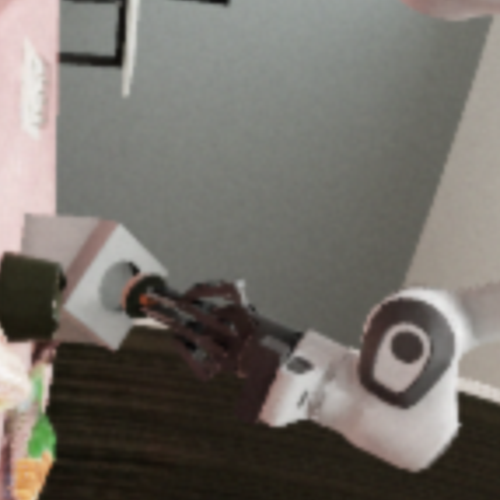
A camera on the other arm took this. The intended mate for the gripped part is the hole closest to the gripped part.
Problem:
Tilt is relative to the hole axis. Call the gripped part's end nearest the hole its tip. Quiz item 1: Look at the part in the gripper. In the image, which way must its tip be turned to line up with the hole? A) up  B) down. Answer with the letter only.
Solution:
B
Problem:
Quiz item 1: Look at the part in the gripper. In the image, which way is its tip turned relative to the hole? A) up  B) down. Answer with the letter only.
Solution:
A
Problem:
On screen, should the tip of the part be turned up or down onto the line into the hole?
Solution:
down
